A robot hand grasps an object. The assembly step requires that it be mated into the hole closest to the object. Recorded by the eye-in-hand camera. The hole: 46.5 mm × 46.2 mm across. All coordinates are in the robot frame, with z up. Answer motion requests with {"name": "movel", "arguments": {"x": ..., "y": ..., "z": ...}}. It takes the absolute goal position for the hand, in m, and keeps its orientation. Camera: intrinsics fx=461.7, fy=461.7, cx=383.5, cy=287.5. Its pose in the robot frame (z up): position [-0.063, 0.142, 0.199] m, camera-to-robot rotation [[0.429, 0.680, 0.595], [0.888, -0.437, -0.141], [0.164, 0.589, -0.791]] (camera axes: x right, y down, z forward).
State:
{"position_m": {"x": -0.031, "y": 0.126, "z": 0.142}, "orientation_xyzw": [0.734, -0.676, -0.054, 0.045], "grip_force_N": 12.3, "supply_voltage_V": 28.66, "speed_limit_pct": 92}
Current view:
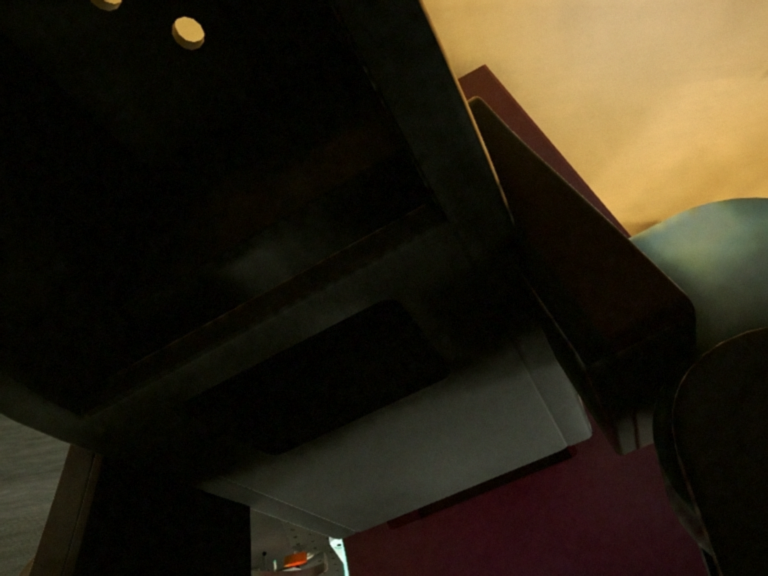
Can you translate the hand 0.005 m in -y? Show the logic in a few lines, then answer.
Now at {"x": -0.031, "y": 0.126, "z": 0.142}
Move by {"x": 0.000, "y": -0.005, "z": 0.000}
x: -0.031 + 0.000 = -0.031
y: 0.126 - 0.005 = 0.121
z: 0.142 + 0.000 = 0.142
=> {"name": "movel", "arguments": {"x": -0.031, "y": 0.121, "z": 0.142}}
